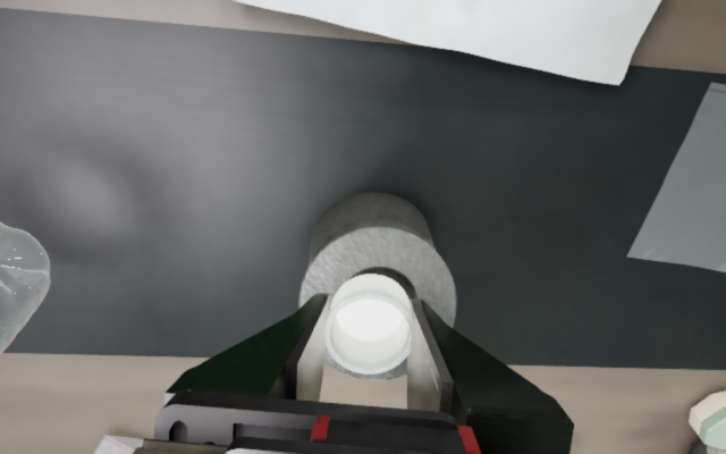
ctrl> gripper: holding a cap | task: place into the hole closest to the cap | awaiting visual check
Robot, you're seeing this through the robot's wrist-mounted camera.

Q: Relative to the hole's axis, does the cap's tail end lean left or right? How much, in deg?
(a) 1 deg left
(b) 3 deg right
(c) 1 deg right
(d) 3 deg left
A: d
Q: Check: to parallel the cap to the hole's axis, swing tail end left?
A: no
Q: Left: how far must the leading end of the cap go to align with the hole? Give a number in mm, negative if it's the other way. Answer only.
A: -3.0
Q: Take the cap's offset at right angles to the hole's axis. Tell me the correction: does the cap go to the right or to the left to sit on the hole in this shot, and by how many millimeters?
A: To the right, 3.0 millimeters
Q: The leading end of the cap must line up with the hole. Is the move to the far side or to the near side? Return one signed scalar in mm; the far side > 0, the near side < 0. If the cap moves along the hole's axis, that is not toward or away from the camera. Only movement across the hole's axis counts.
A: 0.3
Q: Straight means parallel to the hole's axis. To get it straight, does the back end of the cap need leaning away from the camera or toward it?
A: Toward the camera
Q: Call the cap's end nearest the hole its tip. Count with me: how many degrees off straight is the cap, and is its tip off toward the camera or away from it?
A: 8 degrees, toward the camera.
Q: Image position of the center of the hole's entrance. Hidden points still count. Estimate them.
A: (377, 305)
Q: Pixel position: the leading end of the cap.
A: (370, 308)
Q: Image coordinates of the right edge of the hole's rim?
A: (418, 301)
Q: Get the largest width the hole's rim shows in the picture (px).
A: 81
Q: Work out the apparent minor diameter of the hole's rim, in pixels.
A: 76
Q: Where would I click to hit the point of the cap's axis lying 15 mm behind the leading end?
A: (370, 326)
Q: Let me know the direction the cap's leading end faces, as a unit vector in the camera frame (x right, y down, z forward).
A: [0.03, -0.27, 0.96]
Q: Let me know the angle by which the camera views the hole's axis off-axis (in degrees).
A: 18
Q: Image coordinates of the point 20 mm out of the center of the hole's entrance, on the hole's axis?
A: (380, 322)
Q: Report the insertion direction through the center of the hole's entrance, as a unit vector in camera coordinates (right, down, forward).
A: [-0.01, -0.13, 0.99]
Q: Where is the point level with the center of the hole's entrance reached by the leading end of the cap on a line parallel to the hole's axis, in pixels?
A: (370, 305)
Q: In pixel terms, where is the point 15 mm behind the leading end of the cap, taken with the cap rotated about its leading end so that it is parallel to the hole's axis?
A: (371, 321)
